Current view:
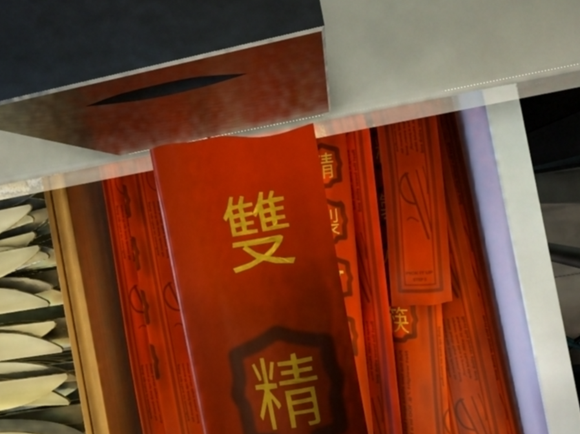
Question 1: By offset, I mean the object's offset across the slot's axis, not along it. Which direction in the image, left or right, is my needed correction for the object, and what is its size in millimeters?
Left, 9.4 mm

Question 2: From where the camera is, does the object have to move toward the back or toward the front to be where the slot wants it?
back

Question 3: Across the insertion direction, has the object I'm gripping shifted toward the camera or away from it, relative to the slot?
It has shifted toward the camera.

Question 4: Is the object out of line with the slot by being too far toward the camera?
Yes

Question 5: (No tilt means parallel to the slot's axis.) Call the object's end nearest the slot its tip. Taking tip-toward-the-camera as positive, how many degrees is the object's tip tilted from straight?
4.3 degrees

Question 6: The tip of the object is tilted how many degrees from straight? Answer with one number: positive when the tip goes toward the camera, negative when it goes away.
+4.3°

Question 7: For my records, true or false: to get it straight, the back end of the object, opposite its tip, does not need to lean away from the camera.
True
